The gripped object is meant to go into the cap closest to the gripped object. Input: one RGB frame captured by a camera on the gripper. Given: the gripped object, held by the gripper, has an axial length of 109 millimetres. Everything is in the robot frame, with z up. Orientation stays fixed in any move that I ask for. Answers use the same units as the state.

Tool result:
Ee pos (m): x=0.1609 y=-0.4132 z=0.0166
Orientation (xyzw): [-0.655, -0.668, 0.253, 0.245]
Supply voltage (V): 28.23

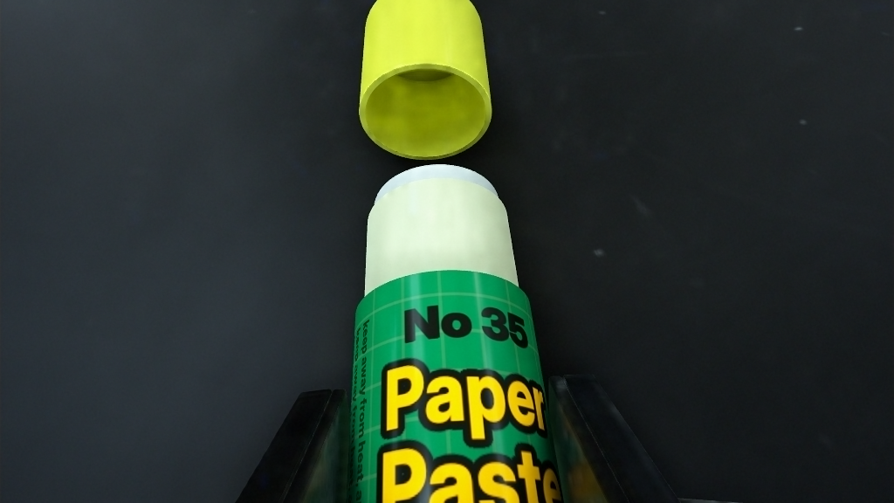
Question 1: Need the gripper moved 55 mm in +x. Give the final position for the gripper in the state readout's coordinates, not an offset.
x=0.2159 y=-0.4132 z=0.0166
